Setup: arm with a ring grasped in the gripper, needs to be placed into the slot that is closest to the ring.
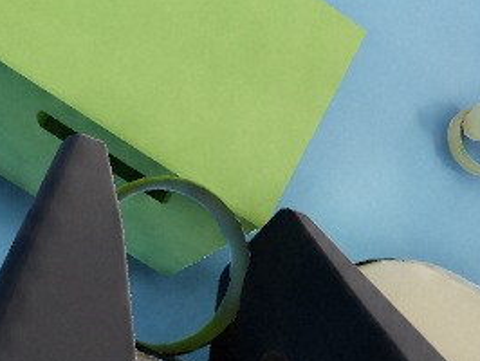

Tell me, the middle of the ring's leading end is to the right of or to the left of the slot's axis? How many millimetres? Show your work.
Leading end at x=198, y=185, slot at x=104, y=159
Gap along the axis ≈ 1.3 mm
Pushed straight in, it lands at x=203, y=175
Its miss has a component of 92.1 px to the right
Scale that way ≈ 8.15 px/mm
Offset = 92.1 / 8.15 = 11.3 mm
Answer: Right, 11.3 mm
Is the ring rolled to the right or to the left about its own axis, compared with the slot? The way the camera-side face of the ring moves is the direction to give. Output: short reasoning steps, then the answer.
Across its leading end, its midline runs from x=159, y=165 to x=235, y=204
Matched to the slot, that would run from x=157, y=166 to x=237, y=203
So it's rolled about 8° to the right
Answer: Right
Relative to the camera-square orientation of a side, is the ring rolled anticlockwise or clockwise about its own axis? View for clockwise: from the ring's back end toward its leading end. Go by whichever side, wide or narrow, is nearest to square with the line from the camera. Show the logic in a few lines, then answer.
Across its leading end, its midline runs from x=159, y=165 to x=235, y=204
Square to the camera, that would run from x=156, y=168 to x=239, y=202
So it's rolled about 17° clockwise
Answer: Clockwise
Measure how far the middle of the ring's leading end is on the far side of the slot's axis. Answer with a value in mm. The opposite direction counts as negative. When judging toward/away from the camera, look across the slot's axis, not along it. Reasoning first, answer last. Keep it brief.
Leading end at x=198, y=185, slot at x=104, y=159
Gap along the axis ≈ 1.3 mm
Pushed straight in, it lands at x=203, y=175
Its miss has a component of 38.5 px nearer to the camera
Scale that way ≈ 2.97 px/mm
Offset = 38.5 / 2.97 = 13.0 mm
Answer: -13.0
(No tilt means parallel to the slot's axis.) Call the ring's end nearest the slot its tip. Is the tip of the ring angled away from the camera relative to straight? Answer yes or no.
no
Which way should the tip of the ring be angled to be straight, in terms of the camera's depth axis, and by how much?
Away from the camera, 5°
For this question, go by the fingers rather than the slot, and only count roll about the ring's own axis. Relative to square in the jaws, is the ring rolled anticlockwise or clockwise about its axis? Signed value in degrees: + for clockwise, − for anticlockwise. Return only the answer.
-3
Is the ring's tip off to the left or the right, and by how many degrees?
The left, 8°
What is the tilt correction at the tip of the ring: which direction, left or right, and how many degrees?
Right, 8°
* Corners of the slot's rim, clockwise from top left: x=37, y=107, x=176, y=195, x=165, y=206, x=35, y=123
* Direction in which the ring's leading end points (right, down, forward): [0.37, -0.91, 0.22]
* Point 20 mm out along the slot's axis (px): x=19, y=288
